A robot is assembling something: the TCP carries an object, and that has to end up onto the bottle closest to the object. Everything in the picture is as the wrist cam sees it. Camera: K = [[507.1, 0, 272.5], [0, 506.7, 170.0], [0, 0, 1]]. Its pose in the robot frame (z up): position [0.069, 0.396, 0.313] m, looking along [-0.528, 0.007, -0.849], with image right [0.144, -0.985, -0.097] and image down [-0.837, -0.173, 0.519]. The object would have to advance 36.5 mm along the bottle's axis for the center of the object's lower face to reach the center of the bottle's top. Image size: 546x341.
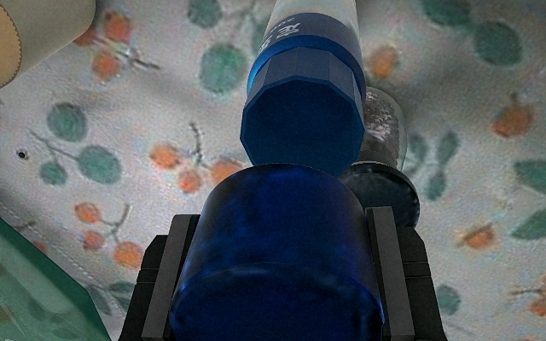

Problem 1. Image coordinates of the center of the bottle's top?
(301, 134)

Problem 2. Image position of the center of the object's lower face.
(282, 226)

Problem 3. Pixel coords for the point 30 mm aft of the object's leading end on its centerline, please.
(276, 317)

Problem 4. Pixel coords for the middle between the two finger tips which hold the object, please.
(283, 240)

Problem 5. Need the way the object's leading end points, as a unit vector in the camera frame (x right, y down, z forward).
[0.06, -0.63, 0.78]

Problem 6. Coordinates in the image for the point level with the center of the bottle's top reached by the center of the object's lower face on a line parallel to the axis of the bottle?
(291, 161)

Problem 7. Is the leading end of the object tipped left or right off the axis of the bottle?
left

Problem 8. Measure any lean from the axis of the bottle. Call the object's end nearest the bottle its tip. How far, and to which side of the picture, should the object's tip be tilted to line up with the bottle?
3° to the right

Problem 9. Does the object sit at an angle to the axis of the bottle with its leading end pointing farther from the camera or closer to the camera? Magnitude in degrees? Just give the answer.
closer, 7 deg

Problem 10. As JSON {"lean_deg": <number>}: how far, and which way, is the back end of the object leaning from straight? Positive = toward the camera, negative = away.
{"lean_deg": -7}

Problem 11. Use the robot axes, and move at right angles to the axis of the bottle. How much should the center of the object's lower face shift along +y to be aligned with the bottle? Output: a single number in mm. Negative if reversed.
-1.5

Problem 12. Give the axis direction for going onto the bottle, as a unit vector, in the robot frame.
[0.00, 0.00, -1.00]

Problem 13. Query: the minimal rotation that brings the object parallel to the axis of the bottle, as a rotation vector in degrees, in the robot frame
[-3, 7, 0]

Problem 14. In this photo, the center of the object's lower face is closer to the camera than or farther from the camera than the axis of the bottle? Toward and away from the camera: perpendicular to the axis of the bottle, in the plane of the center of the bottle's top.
farther

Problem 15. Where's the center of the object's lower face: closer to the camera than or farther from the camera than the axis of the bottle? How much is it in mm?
farther, 10.5 mm

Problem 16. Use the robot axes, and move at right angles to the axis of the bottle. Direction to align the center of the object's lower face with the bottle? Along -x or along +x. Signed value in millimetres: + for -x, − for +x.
-10.6

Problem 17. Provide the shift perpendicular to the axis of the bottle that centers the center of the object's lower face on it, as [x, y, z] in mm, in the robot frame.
[10.6, -1.5, 0.0]
